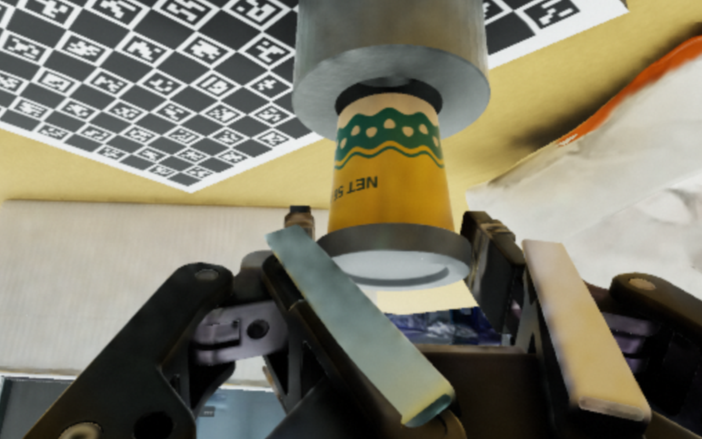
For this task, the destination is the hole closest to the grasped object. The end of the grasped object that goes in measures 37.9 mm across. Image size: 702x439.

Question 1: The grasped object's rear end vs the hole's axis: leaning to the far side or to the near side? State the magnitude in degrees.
3.3 degrees to the near side
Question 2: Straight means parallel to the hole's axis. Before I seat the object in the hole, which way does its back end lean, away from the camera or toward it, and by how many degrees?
Toward the camera, by 3.3 degrees.
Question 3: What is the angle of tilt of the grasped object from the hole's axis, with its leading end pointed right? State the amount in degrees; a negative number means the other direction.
-1.0
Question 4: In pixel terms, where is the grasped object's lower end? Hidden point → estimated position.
(386, 121)
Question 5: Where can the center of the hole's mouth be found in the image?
(387, 107)
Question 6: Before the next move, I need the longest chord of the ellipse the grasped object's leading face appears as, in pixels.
100
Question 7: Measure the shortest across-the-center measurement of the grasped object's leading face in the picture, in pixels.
53
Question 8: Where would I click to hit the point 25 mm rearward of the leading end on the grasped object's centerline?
(388, 183)
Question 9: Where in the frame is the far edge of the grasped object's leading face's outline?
(387, 145)
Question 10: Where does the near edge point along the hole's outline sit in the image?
(387, 76)
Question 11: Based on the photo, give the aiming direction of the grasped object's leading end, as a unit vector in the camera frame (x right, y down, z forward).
[0.04, -0.91, 0.40]
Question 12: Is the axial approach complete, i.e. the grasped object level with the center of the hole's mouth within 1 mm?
No
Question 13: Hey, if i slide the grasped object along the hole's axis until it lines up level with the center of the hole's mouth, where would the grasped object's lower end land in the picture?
(386, 106)
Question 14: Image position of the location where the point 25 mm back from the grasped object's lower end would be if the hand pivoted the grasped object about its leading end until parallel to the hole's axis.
(387, 185)
